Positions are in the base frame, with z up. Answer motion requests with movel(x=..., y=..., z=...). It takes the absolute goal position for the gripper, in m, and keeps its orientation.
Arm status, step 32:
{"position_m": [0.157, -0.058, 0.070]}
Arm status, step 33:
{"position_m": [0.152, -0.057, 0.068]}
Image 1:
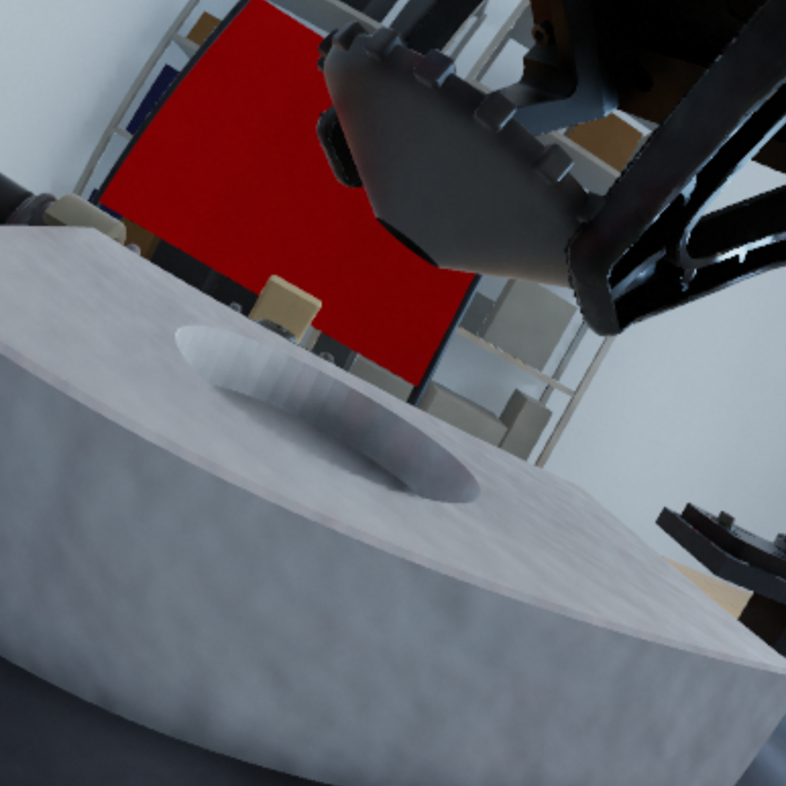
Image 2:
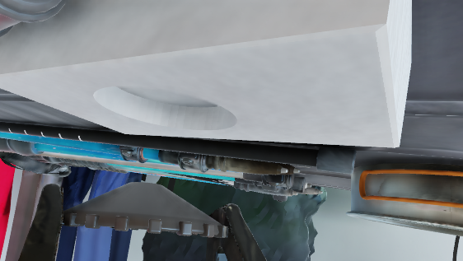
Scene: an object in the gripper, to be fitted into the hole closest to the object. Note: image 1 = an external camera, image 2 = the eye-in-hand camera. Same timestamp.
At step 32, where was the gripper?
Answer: [0.157, -0.058, 0.070]
